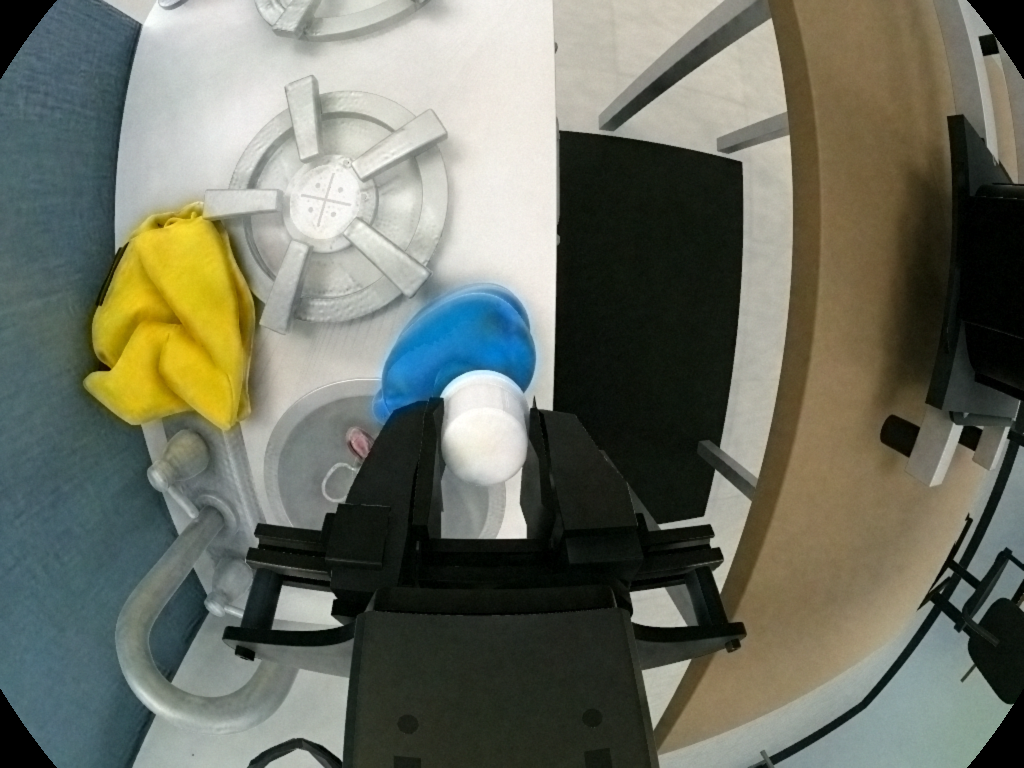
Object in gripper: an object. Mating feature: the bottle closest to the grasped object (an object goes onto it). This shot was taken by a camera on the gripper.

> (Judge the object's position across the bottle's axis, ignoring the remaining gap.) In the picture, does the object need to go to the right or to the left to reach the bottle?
It needs to go to the left.
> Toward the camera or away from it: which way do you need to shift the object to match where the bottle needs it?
Toward
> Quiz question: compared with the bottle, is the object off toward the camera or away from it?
Away from it
